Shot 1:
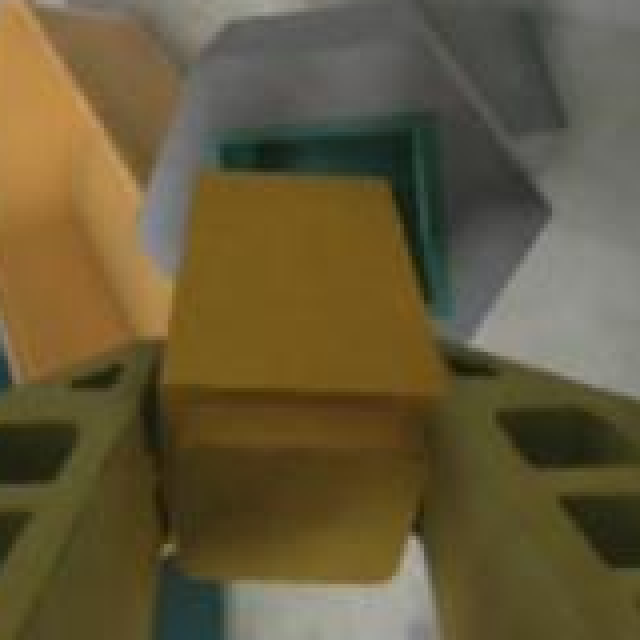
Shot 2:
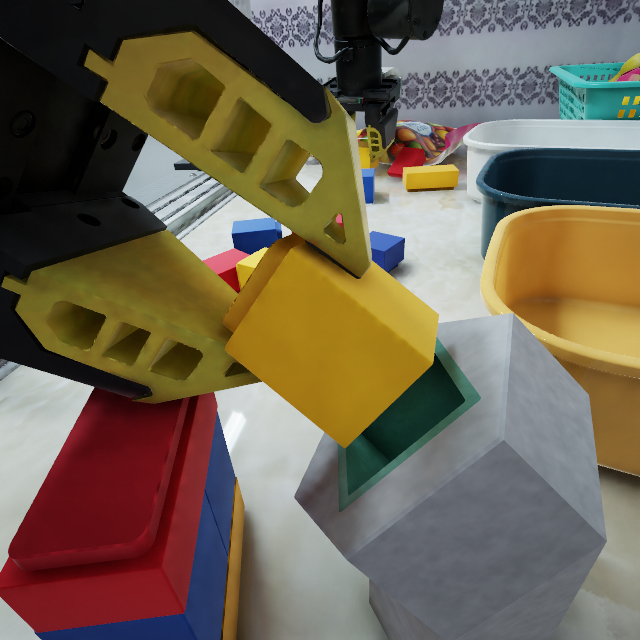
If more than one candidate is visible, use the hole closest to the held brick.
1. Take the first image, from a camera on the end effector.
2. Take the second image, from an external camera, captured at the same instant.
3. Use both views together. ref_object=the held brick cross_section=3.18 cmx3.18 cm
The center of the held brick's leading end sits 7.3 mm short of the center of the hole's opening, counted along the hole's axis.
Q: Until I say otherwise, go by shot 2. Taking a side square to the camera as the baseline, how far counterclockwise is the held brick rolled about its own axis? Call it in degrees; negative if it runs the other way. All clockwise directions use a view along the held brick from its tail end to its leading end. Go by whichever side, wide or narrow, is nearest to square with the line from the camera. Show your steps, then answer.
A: Across its leading end, its midline runs from [358, 414] to [437, 335]
Square to the camera, that would run from [356, 425] to [433, 329]
So it's rolled about 26° clockwise
Answer: -26
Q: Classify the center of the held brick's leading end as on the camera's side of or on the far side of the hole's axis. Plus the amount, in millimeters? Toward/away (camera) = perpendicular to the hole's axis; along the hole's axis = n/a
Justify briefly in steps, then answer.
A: Shot 2: leading end at [395, 377], hole at [393, 411]
Shot 1: leading end at [284, 246], hole at [327, 225]
Let g be the gap along the axis, d the offset away from shot 2's camera, and s the offset downward in shot 2
s ≈ -6.8 mm
In shot 2 it looks 5.4 mm out along the axis: 0.9 g + 0.44 d + 0.01 s = 5.4
In shot 1 it looks 4.5 mm out along the axis: 0.53 g + 0.76 d - 0.36 s = 4.5
Solving: g = 7.2 mm, d = -2.3 mm
Answer: 2.3 mm to the camera's side
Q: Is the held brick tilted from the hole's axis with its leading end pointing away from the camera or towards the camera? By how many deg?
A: 12° towards
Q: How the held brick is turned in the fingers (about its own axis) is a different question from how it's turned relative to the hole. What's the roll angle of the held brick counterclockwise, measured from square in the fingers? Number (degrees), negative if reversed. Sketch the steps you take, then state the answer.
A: Across its leading end, its midline runs from [358, 414] to [437, 335]
Square in the fingers, that would run from [357, 416] to [437, 333]
So it's rolled about 5° clockwise
Answer: -5
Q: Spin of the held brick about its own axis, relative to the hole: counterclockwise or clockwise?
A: Clockwise
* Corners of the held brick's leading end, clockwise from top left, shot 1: [194, 168], [388, 178], [362, 315], [192, 307]
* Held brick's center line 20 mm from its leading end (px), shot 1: [288, 345]
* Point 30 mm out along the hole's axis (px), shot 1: [316, 344]
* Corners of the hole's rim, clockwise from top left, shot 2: [344, 418], [429, 344], [466, 400], [348, 496]
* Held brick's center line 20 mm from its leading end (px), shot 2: [335, 328]
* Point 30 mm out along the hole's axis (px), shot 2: [313, 336]
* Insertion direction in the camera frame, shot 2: [0.71, 0.68, 0.18]
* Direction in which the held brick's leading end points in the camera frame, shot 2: [0.78, 0.63, -0.02]
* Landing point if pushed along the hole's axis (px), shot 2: [414, 395]
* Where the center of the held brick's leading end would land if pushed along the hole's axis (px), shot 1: [288, 224]
